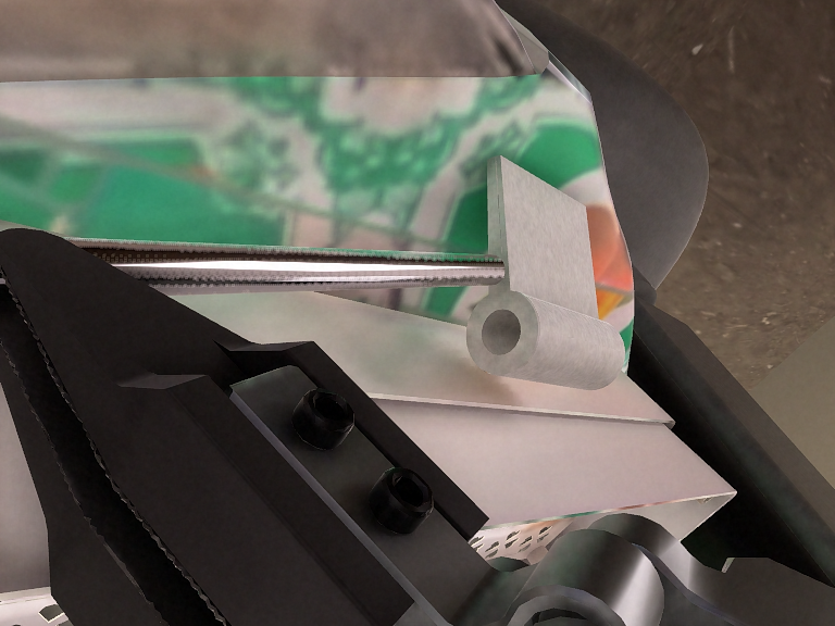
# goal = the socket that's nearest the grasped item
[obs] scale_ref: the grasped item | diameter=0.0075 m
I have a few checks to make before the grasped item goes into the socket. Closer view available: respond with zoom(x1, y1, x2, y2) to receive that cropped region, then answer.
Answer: zoom(360, 120, 620, 380)
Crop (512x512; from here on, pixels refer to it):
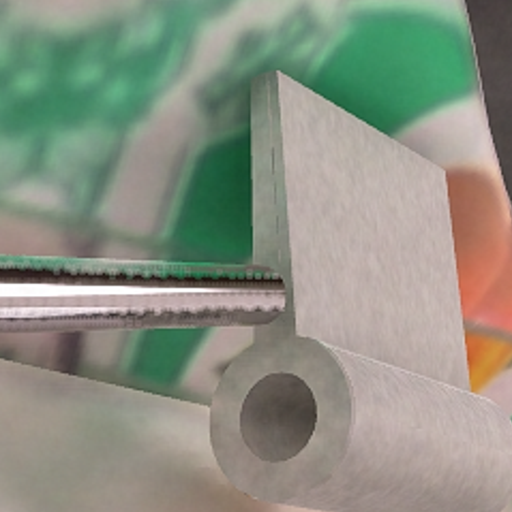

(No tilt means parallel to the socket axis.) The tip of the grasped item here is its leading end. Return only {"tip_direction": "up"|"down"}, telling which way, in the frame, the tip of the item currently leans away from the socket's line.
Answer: {"tip_direction": "up"}

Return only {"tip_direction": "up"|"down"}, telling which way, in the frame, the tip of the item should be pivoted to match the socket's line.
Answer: {"tip_direction": "down"}

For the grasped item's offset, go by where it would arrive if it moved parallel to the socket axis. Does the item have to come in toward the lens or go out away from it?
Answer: in

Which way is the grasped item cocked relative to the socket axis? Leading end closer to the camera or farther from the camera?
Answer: Farther

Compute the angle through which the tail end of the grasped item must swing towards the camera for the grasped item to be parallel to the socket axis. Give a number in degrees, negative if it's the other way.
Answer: -8

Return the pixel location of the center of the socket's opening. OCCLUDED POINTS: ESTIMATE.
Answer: (277, 417)

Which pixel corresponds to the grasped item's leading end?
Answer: (259, 295)

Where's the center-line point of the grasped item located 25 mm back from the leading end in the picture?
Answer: (147, 294)

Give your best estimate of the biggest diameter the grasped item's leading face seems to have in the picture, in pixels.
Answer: 59

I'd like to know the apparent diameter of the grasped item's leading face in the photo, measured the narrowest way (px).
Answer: 52

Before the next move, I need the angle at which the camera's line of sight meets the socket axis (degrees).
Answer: 34

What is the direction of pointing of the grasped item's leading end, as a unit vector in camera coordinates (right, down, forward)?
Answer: [0.58, -0.05, 0.81]
